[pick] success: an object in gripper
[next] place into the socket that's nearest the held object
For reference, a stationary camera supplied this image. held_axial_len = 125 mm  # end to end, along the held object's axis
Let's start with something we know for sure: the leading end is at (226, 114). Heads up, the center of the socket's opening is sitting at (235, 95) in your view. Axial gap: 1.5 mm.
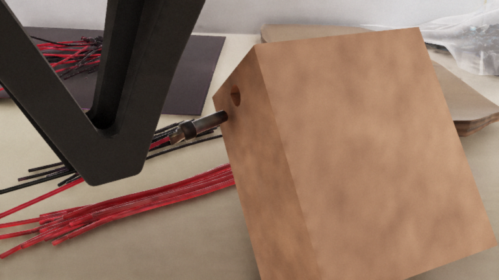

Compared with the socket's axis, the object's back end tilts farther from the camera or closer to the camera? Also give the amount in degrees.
0°

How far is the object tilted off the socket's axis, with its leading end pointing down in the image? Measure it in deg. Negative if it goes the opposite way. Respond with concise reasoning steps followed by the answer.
Leading end at (226, 114)
50 mm back along its center line: (61, 182)
If it were straight, that would be at (49, 144)
The difference has a component of 39.7 px down in the image
At about 3.81 px/mm, that's 39.7 / 3.81 = 10.4 mm
Its back end leans asin(10.4 / 50) = 12° that way, so its leading end points up in the image
Answer: -12

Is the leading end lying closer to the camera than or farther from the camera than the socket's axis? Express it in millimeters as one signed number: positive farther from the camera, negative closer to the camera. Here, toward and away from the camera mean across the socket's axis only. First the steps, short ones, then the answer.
Leading end at (226, 114), socket at (235, 95)
Gap along the axis ≈ 1.5 mm
Pushed straight in, it lands at (230, 114)
Its miss has a component of 7.6 px farther from the camera
Scale that way ≈ 1.3 px/mm
Offset = 7.6 / 1.3 = 5.8 mm
Answer: 5.8
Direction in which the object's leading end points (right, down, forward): [0.85, -0.37, 0.37]
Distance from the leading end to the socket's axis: 7.9 mm
